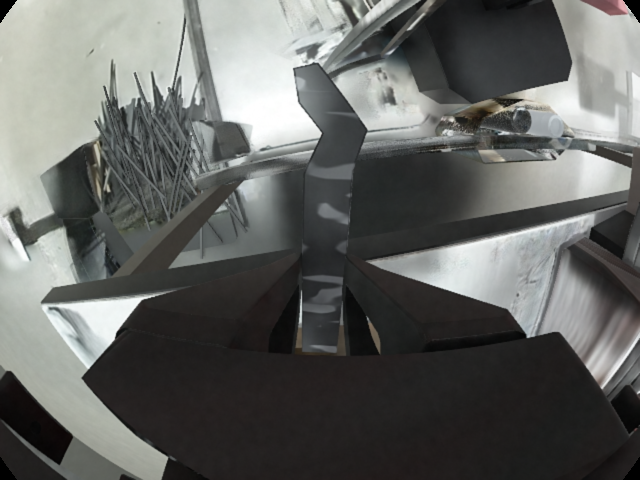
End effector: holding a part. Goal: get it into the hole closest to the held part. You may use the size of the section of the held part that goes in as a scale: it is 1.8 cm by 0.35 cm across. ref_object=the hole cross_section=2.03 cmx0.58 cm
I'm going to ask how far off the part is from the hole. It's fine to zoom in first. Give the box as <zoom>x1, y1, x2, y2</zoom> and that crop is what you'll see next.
<zoom>240, 230, 390, 380</zoom>
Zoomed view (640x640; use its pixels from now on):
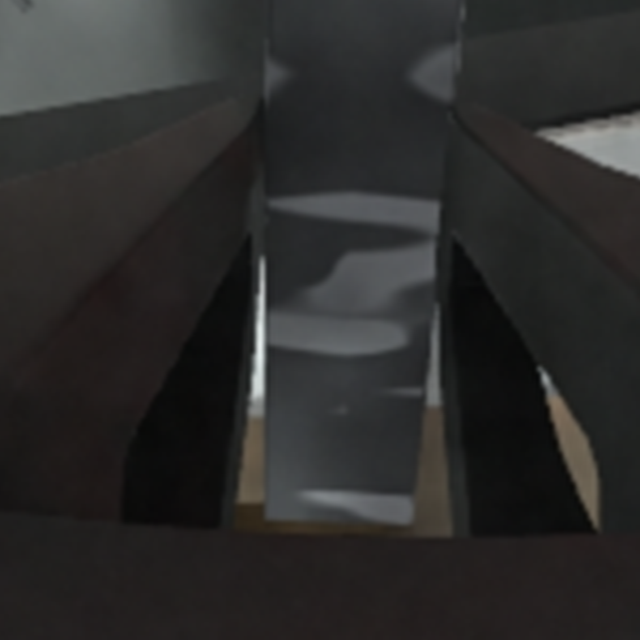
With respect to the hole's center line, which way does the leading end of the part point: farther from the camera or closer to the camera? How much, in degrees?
Farther, 1°
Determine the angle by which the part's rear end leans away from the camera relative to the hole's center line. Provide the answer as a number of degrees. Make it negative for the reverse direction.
-1
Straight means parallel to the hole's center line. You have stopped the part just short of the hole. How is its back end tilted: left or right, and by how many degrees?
Right, 5°
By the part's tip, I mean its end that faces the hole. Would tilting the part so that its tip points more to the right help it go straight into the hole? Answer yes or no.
yes
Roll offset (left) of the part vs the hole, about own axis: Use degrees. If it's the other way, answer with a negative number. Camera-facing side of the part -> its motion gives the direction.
3
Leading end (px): (338, 514)
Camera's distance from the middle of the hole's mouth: 14.3 cm
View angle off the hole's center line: 40°
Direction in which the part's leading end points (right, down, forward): [-0.03, 0.89, 0.45]
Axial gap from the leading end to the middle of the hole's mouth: 1 mm
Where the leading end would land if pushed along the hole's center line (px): (338, 518)
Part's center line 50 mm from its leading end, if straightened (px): (313, 176)
